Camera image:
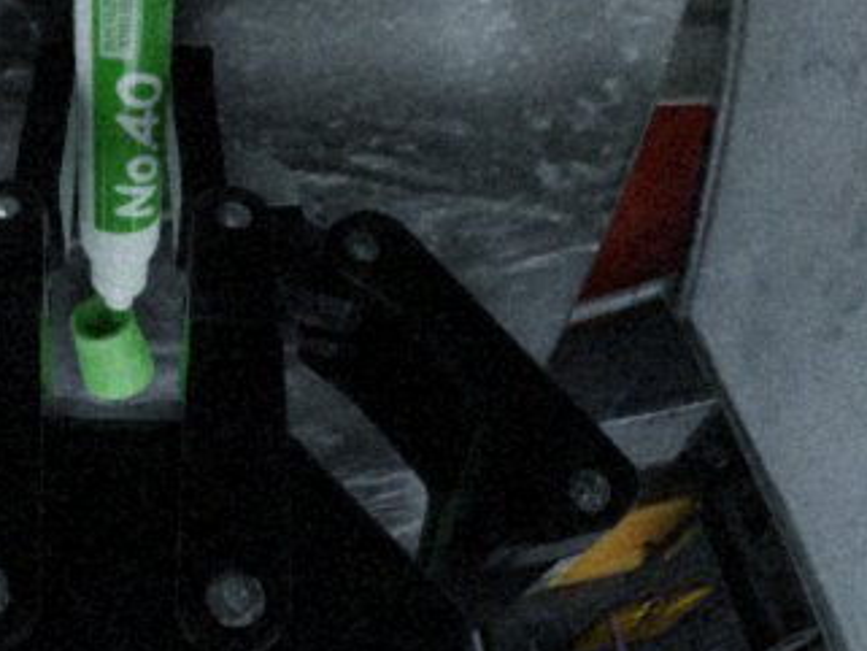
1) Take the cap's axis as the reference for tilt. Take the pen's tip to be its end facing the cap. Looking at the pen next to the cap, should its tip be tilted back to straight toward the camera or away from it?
Its tip should be tilted back toward the camera.
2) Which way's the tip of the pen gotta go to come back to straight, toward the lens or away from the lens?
Toward
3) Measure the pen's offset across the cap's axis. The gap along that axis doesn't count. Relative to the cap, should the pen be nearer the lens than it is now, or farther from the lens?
Farther
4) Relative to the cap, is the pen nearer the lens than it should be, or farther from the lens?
Nearer
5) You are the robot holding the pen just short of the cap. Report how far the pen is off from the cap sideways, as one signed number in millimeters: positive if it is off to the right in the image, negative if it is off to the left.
+3.8 mm
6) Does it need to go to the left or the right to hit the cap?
left
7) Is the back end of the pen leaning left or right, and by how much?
Right, 10.9°
